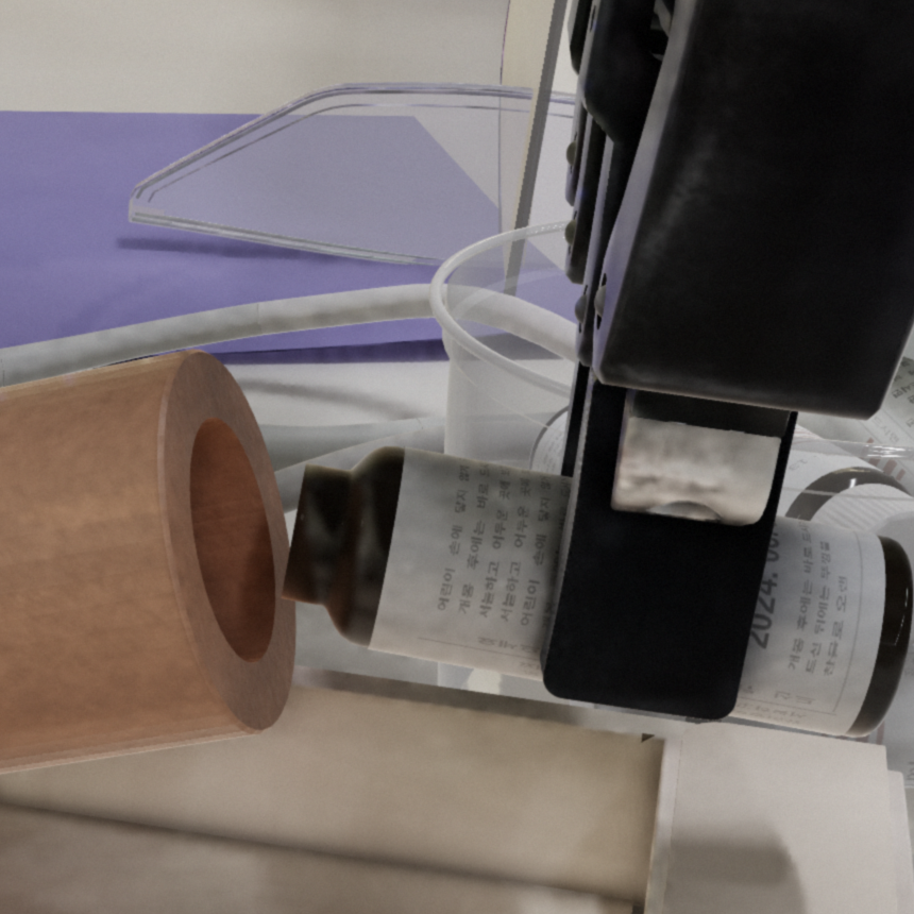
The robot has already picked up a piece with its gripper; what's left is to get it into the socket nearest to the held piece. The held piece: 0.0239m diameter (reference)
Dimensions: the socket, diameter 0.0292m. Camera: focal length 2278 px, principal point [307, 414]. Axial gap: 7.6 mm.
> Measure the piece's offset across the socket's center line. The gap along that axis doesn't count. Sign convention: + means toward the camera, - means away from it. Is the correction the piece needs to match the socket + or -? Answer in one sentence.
The correction is -.

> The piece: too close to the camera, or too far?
Too close

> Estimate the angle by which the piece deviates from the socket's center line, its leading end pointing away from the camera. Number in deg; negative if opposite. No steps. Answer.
-16

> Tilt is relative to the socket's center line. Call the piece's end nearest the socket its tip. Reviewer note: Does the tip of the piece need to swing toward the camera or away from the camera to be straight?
The tip needs to swing 16° away from the camera.

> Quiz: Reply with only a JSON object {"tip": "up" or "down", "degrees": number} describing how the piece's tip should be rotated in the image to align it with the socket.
{"tip": "down", "degrees": 20}

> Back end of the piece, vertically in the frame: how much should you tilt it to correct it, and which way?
20°, up

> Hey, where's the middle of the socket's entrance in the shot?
[234, 539]

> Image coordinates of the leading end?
[293, 530]

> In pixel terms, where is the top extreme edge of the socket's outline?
[213, 417]

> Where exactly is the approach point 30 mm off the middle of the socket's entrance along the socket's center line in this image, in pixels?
[481, 495]

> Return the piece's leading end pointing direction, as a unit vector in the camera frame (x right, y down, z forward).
[-0.98, -0.18, 0.01]

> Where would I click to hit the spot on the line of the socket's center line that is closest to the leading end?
[295, 528]

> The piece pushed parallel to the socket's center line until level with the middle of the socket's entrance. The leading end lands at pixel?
[231, 541]

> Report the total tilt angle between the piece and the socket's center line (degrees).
26°
